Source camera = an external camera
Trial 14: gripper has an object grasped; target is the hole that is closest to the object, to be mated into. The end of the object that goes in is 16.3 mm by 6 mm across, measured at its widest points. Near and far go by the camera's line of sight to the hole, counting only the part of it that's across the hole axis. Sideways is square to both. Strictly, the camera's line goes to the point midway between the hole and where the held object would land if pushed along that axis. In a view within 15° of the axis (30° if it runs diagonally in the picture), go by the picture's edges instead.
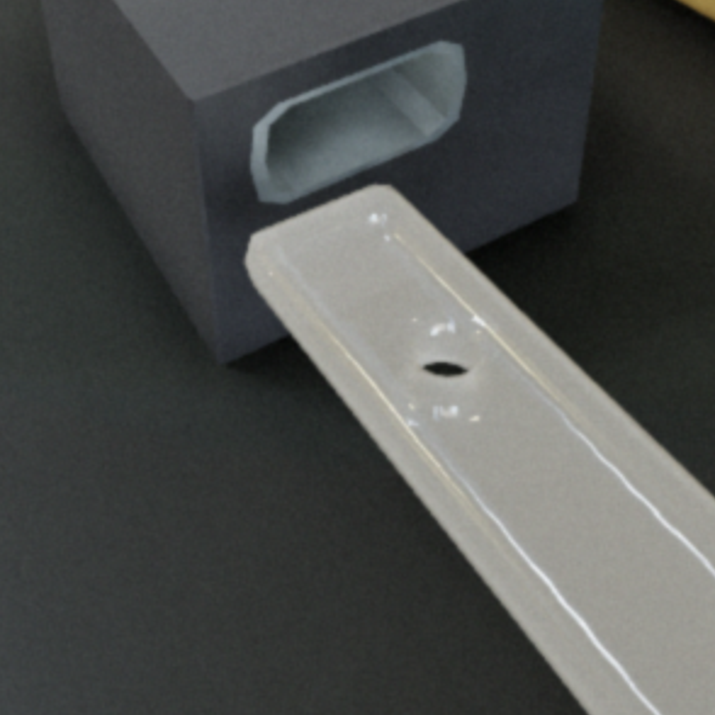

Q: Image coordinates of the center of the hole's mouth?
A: (362, 122)

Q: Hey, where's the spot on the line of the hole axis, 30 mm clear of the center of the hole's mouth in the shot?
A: (563, 339)

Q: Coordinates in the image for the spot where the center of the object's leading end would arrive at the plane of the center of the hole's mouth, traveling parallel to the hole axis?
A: (275, 174)

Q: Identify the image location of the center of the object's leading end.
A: (313, 223)

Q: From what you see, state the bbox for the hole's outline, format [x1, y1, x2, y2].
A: [265, 52, 453, 191]

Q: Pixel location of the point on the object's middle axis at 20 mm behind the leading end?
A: (443, 369)

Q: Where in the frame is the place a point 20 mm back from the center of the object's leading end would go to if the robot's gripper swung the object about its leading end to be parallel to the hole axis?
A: (440, 384)

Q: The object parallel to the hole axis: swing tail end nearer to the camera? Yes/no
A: No

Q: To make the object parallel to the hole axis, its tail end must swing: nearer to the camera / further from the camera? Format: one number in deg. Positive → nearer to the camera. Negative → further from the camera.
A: -3

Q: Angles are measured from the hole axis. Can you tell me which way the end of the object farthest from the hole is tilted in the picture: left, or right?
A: Right

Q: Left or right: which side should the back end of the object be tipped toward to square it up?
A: Left

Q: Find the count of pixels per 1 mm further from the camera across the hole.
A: 6.6

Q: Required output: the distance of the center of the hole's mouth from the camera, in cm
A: 12.0 cm
